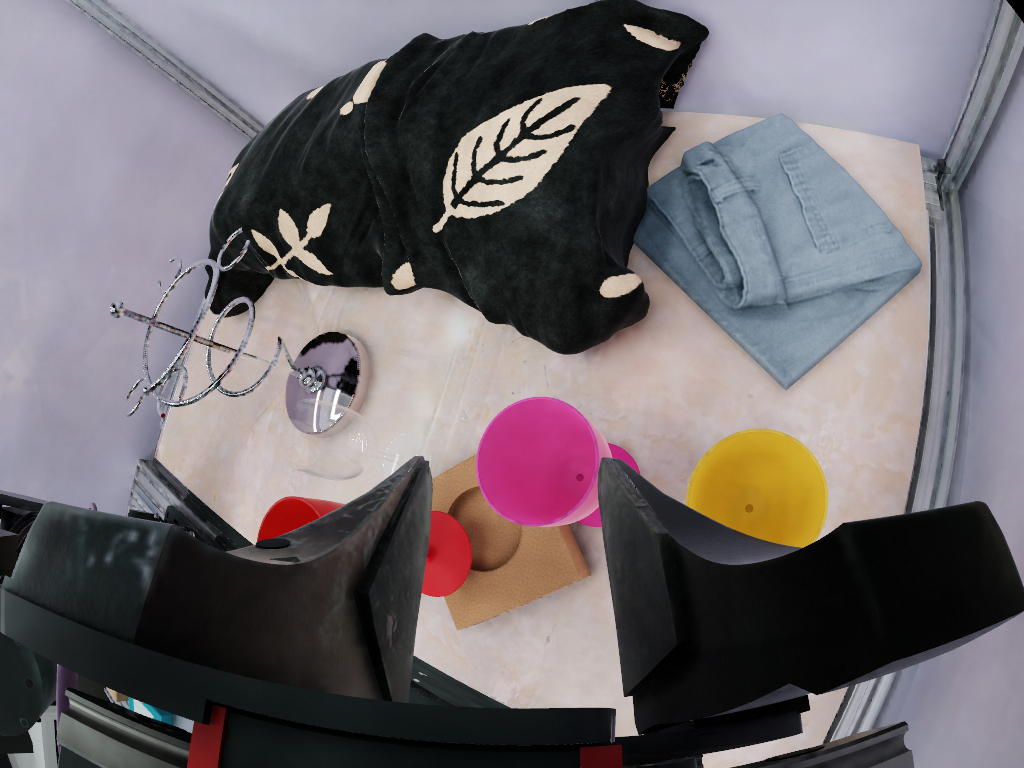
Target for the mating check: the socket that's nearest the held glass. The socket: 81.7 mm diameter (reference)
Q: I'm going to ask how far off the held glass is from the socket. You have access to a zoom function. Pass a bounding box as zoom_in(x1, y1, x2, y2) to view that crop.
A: zoom_in(350, 440, 560, 650)
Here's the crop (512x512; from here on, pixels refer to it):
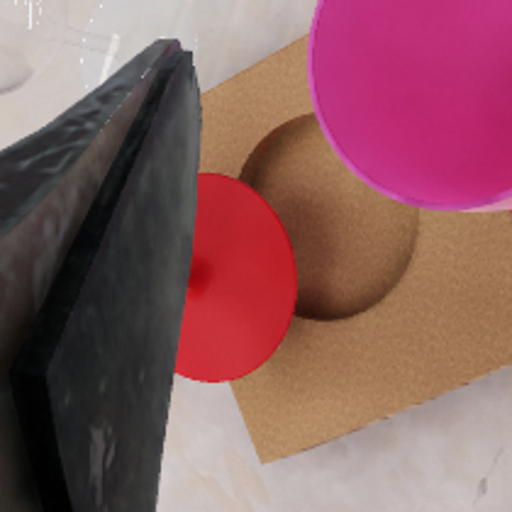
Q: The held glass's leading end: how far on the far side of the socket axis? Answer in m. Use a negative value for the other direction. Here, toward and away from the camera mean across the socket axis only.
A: +0.0316
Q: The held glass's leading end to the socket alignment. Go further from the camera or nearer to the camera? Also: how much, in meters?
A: 0.0316 m nearer
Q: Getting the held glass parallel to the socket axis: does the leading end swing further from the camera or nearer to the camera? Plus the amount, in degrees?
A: 2.3 degrees further
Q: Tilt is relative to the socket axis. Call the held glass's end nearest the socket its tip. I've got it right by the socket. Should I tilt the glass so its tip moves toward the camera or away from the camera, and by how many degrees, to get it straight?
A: Tip away from the camera, 2.3°
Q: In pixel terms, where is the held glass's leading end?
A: (206, 277)
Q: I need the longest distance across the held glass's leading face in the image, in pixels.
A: 210
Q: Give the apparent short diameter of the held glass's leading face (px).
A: 173
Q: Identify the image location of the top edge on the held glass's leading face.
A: (205, 172)
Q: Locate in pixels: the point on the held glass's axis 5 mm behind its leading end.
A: (198, 278)
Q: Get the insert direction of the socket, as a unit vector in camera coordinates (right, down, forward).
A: [0.41, 0.28, 0.87]
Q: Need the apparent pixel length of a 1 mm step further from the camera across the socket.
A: 2.3
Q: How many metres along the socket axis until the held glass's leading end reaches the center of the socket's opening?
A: 0.0325 m
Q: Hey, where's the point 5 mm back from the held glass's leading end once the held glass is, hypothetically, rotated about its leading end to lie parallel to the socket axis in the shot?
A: (199, 278)
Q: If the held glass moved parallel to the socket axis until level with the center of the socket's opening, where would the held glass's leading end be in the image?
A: (251, 276)
